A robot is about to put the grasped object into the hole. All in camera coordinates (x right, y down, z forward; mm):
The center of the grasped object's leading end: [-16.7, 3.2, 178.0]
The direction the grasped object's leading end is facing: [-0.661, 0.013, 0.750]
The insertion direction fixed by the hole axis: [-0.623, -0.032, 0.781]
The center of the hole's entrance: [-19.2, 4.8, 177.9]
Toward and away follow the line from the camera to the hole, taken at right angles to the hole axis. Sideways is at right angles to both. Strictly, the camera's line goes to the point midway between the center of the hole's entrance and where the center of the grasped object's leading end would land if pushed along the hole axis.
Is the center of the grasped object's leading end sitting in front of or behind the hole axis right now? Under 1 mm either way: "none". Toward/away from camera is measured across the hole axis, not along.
Behind
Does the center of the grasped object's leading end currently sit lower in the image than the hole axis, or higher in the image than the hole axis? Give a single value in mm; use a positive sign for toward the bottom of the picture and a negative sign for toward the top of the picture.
-1.9
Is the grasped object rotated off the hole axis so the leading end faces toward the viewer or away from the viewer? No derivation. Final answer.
Toward
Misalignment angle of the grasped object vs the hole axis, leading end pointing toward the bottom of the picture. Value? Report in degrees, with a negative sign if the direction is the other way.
2.8
